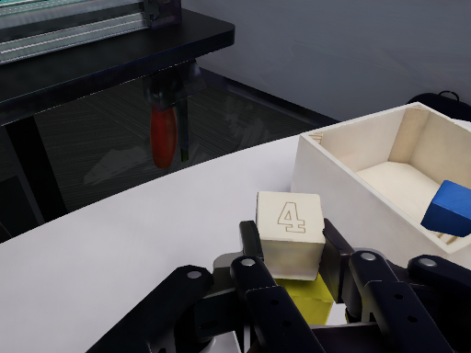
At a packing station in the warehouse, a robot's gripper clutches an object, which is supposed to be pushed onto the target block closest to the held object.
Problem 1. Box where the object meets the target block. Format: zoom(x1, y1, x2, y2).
zoom(190, 170, 370, 350)
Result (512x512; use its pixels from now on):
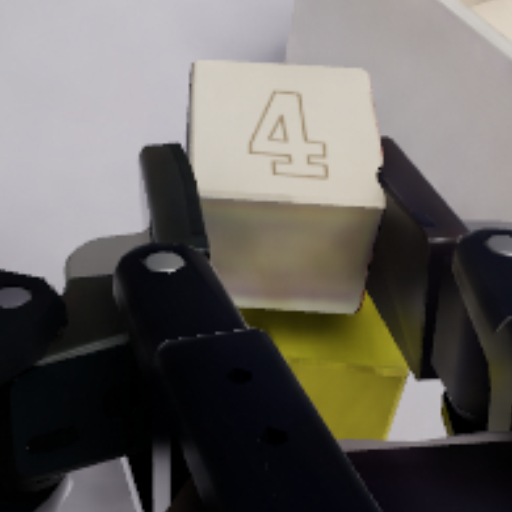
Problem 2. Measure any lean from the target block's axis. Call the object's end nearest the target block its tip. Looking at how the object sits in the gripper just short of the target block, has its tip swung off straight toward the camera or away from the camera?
Its tip has swung 2.9° away from the camera.
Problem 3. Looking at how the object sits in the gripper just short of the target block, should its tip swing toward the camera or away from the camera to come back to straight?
Its tip should swing 2.9° toward the camera.
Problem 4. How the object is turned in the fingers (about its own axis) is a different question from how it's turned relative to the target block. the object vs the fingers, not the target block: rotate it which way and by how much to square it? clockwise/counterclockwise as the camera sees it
counterclockwise, 7.0°
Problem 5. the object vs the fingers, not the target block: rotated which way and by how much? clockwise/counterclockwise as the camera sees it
clockwise, 7.0°
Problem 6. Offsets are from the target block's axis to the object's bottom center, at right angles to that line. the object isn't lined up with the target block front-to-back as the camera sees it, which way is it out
back, away from the camera
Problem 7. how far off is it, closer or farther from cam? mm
farther, 3 mm
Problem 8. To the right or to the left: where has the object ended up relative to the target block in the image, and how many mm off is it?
To the left, 10 mm
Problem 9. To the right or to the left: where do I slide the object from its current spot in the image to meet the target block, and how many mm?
To the right, 10 mm
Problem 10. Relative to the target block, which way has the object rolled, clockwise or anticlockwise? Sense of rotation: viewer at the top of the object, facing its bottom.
anticlockwise
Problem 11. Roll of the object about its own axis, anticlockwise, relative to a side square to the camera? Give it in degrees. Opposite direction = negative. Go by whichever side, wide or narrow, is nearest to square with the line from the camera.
9.6
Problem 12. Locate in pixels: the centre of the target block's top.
(316, 288)
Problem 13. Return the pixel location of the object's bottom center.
(266, 238)
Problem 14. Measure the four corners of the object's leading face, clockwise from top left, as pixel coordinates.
(183, 169), (343, 177), (361, 317), (179, 306)
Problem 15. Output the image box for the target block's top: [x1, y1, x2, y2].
[224, 212, 411, 377]
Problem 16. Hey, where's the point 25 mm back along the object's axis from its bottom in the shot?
(281, 140)
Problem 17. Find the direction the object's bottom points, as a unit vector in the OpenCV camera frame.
[-0.01, 0.76, 0.65]
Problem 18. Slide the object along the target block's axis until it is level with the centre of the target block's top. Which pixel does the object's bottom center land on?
(262, 262)
